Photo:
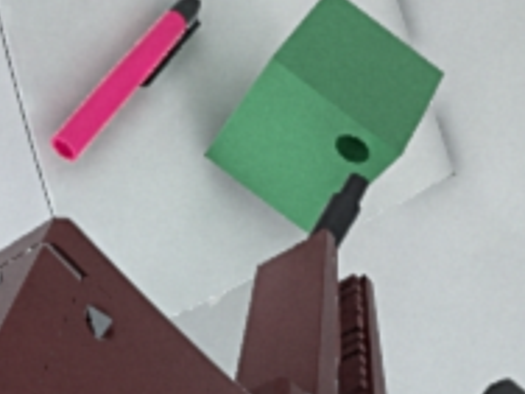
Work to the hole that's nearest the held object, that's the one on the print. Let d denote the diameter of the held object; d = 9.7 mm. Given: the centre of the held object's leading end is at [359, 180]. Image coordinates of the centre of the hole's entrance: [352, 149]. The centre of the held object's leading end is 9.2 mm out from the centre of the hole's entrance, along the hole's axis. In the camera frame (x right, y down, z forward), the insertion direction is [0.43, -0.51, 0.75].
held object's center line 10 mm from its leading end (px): [344, 206]
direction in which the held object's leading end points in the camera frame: [0.46, -0.60, 0.66]
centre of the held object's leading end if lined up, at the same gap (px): [340, 169]
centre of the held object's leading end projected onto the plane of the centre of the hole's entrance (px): [370, 160]
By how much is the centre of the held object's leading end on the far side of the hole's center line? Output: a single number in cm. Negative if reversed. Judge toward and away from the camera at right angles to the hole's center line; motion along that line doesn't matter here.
0.02
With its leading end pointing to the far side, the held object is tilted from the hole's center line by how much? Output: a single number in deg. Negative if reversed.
-8
